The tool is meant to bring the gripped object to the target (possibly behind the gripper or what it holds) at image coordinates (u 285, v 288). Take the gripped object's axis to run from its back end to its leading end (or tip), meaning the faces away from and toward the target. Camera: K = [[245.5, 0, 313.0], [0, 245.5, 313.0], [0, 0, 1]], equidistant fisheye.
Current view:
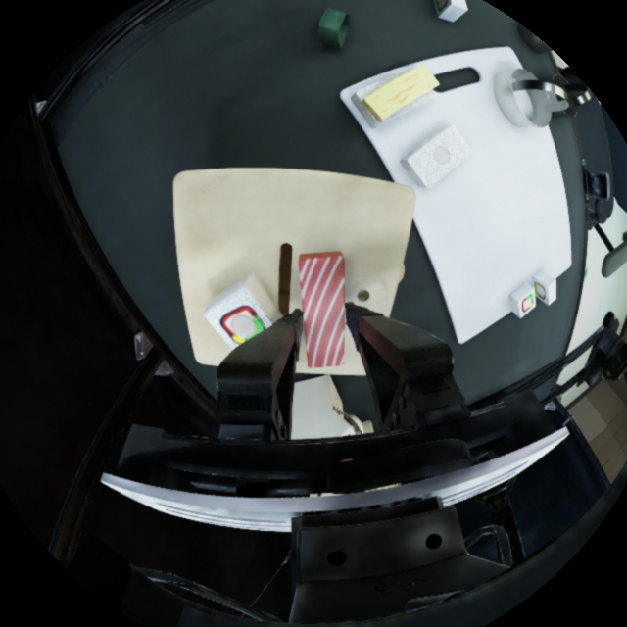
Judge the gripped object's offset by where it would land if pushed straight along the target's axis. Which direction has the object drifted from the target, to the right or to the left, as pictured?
It has drifted to the right.
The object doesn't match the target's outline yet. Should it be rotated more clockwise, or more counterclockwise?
It should be rotated more clockwise.
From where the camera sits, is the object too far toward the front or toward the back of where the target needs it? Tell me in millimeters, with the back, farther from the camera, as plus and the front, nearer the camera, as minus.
+9.0 mm
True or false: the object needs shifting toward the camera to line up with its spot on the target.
True
